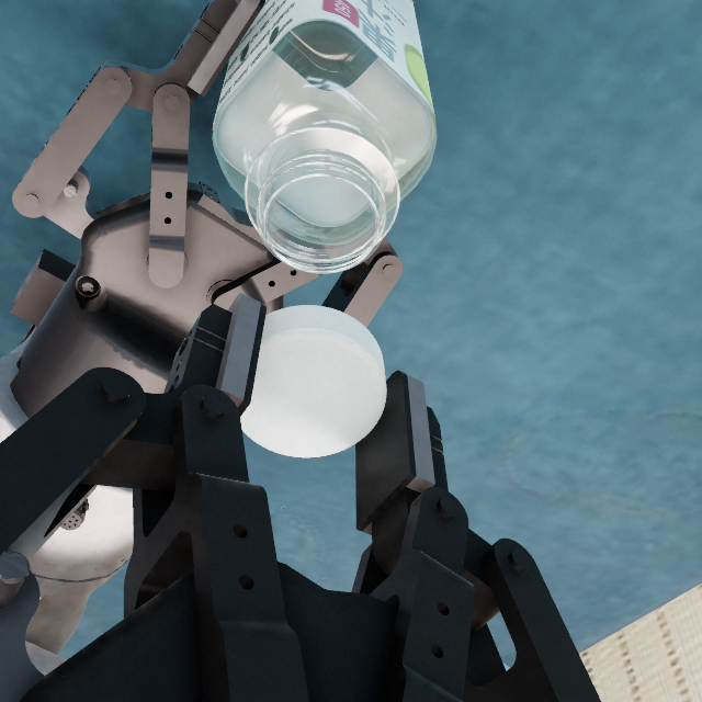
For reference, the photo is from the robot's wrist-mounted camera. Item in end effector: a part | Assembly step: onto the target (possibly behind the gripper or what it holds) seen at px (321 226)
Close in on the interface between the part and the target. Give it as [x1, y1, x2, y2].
[140, 160, 570, 590]
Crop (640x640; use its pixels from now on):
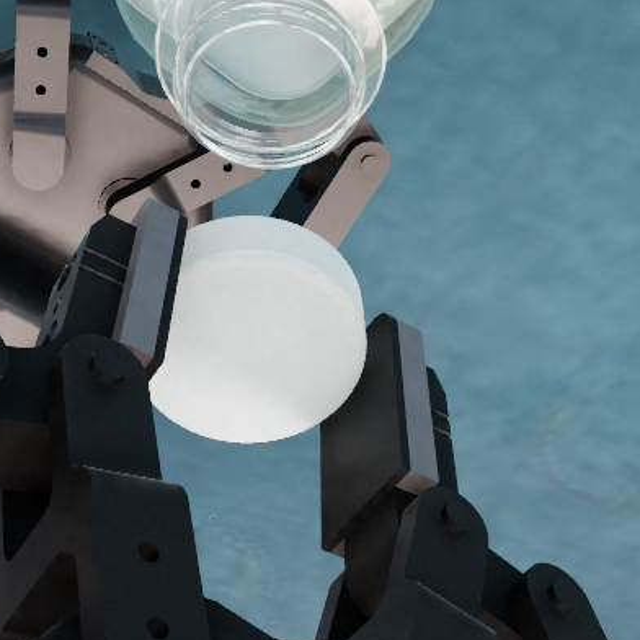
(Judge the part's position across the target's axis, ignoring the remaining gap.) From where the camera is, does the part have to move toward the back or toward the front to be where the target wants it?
front
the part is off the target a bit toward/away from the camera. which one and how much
away, 20 mm
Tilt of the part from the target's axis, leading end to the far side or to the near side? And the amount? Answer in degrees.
Far side, 10°
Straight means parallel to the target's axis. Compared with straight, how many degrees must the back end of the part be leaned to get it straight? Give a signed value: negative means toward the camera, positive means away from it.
+10°
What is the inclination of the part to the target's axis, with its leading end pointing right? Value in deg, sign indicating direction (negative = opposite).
-2
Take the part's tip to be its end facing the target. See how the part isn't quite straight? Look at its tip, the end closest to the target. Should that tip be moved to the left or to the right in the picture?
Right
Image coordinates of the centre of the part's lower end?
(248, 314)
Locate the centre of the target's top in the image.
(269, 99)
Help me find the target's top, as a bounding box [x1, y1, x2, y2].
[181, 20, 357, 170]
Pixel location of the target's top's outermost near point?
(273, 19)
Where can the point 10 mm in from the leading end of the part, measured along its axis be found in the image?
(249, 349)
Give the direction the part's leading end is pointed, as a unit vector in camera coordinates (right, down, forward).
[-0.06, -0.54, 0.84]
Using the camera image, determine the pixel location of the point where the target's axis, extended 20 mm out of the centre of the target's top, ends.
(266, 164)
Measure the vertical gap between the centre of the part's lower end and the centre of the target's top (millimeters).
36 mm
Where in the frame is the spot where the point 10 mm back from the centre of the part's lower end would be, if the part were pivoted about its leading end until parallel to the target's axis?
(246, 356)
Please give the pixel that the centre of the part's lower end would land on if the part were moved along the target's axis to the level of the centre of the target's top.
(255, 186)
